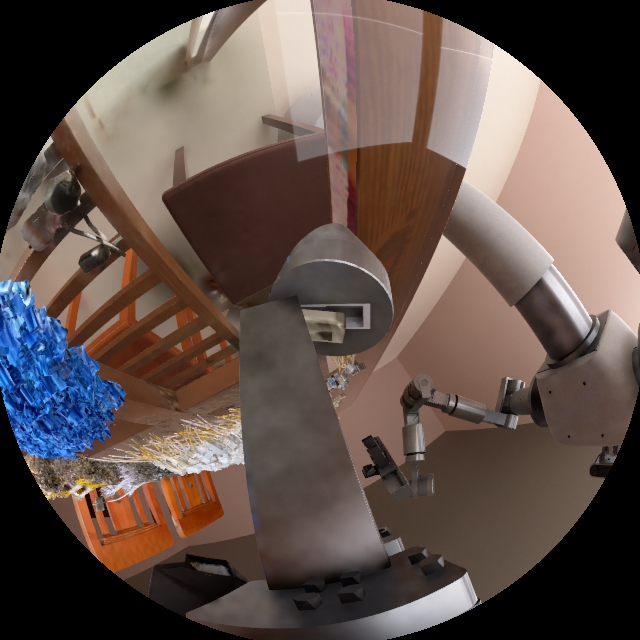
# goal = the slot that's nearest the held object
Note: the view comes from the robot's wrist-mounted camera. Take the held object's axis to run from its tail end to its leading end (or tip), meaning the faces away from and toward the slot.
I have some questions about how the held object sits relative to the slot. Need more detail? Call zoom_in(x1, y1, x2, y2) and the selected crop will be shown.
zoom_in(210, 250, 390, 430)
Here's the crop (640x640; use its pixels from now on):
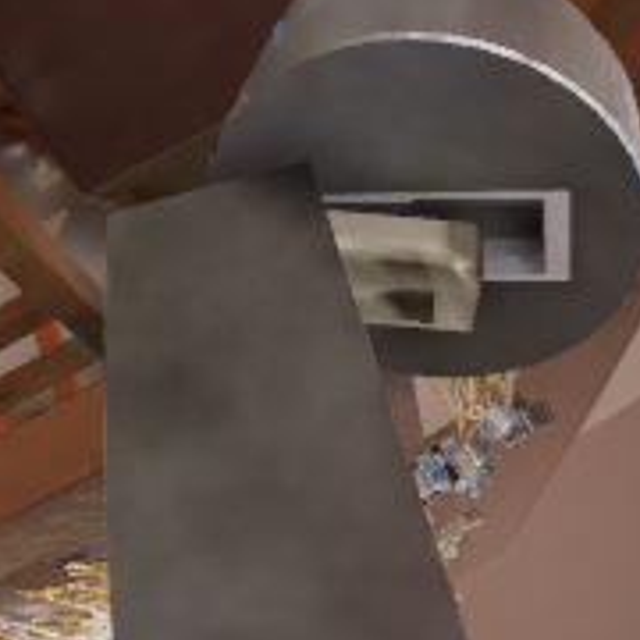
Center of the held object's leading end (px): x=362, y=246
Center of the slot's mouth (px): x=423, y=239
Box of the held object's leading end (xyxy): [245, 203, 483, 287]
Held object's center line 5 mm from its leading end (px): x=358, y=276
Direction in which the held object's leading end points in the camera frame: [0.07, -0.69, 0.72]
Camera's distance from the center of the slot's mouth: 9.6 cm
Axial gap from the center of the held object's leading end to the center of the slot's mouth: 1 mm
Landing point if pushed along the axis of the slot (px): x=364, y=239
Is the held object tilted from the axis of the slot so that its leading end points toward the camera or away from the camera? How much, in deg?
0 deg
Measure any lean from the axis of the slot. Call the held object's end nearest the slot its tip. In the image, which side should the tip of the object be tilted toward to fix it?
Right
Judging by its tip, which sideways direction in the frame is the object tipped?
Left
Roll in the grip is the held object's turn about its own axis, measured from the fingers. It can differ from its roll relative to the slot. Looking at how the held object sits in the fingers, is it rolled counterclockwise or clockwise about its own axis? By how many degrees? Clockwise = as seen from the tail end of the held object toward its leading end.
Clockwise, 10 deg
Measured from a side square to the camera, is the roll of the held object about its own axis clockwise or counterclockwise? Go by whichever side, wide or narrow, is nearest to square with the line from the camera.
Counterclockwise
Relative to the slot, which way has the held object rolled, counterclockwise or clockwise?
Clockwise
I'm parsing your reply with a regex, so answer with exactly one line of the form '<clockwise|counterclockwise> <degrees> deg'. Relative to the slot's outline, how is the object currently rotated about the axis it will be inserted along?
clockwise 11 deg
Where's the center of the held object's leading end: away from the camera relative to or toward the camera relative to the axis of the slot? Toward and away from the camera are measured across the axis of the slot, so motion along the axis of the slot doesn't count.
Away
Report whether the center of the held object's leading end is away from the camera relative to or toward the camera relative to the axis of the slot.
Away
